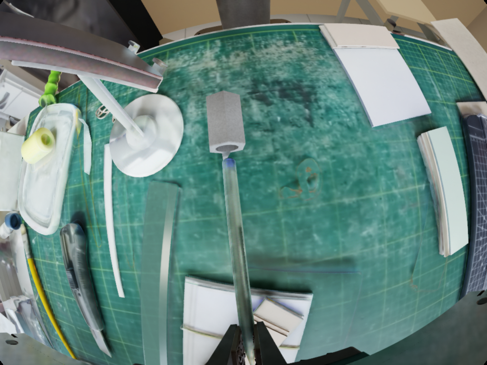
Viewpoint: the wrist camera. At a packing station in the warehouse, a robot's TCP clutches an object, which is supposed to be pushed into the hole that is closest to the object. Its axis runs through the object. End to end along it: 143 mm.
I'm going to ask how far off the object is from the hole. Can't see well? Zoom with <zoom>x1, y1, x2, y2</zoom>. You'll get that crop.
<zoom>180, 140, 280, 240</zoom>
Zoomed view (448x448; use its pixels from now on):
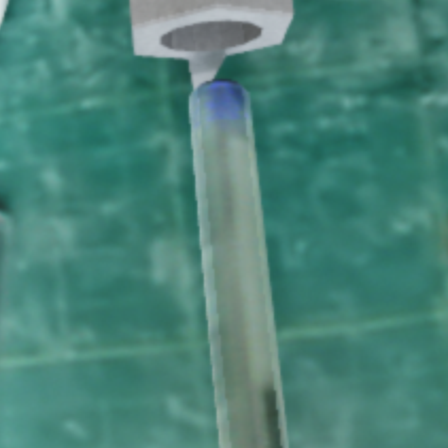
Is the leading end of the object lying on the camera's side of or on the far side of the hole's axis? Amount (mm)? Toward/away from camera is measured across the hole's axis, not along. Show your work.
Leading end at [218, 90], hole at [211, 36]
Gap along the axis ≈ 5.8 mm
Pushed straight in, it lands at [214, 54]
Its miss has a component of 18.0 px away from the camera
Scale that way ≈ 1.81 px/mm
Offset = 18.0 / 1.81 = 9.9 mm
Answer: 9.9 mm to the far side
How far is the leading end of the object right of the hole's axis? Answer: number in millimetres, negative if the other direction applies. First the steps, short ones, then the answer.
Leading end at [218, 90], hole at [211, 36]
Gap along the axis ≈ 5.8 mm
Pushed straight in, it lands at [214, 54]
Its miss has a component of 1.9 px right
Scale that way ≈ 6.59 px/mm
Offset = 1.9 / 6.59 = 0.3 mm
Answer: +0.3
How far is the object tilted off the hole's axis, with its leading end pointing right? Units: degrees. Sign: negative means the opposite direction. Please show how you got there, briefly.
Leading end at [218, 90]
50 mm back along its center line: [251, 415]
If it were straight, that would be at [253, 414]
The difference has a component of 2.4 px left
At about 6.89 px/mm, that's 2.4 / 6.89 = 0.3 mm
Its rear end leans asin(0.3 / 50) = 0° that way
Answer: 0
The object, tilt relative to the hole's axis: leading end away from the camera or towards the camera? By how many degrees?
14° away
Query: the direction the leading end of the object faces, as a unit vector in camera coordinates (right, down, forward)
[-0.11, -0.93, 0.35]
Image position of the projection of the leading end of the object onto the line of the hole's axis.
[214, 74]
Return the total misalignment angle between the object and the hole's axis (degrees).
14
